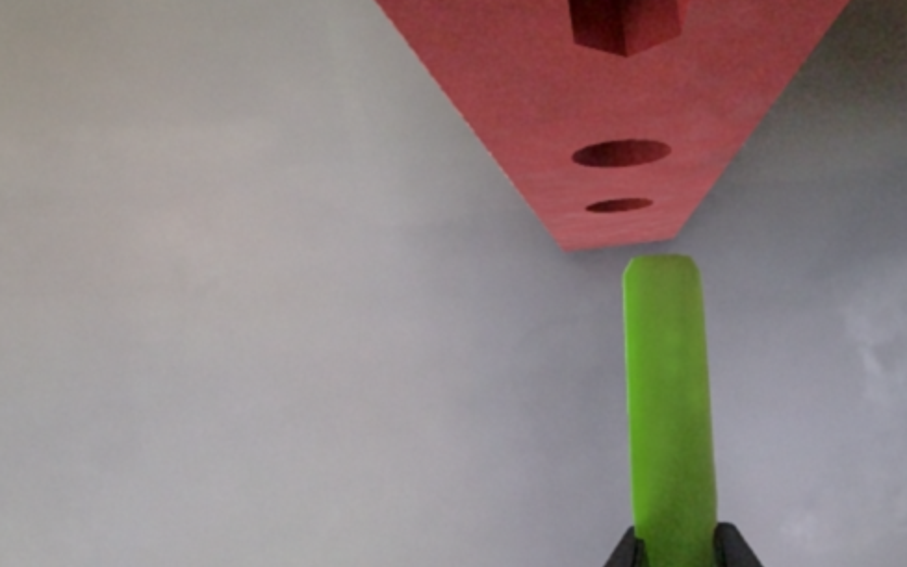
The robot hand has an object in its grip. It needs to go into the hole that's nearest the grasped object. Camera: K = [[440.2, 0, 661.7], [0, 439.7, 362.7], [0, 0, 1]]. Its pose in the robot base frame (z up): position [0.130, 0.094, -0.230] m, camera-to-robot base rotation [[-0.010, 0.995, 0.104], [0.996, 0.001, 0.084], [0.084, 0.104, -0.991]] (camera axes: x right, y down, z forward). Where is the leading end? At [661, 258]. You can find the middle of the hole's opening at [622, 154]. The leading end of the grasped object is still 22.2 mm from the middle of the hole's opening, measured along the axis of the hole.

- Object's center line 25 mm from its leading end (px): [668, 383]
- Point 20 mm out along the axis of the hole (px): [636, 253]
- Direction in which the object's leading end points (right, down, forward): [-0.06, -1.00, -0.06]
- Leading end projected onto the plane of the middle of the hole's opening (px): [645, 141]
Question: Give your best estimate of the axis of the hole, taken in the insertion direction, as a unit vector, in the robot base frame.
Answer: [-0.99, -0.15, 0.00]
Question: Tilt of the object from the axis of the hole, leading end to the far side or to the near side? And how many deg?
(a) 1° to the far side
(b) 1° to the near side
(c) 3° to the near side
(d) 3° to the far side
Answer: d
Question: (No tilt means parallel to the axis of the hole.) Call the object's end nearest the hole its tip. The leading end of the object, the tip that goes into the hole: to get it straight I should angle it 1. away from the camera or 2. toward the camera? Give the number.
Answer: 2
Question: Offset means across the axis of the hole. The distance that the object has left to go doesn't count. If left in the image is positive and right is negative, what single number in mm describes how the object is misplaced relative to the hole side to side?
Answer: -5 mm
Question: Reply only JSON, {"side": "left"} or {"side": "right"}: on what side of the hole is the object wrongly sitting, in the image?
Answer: {"side": "right"}
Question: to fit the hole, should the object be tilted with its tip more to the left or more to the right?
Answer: left
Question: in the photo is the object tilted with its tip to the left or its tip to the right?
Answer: right
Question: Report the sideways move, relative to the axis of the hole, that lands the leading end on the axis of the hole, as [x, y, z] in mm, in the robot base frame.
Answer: [0.7, -4.5, -5.7]
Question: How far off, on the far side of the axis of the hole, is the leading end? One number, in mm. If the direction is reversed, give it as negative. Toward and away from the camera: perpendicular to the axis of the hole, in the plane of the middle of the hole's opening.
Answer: -5
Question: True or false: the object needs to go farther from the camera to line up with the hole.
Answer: True
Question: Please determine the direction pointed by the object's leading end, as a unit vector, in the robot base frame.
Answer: [-1.00, -0.06, -0.05]
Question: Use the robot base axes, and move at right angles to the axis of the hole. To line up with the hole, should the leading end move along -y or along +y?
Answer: -y
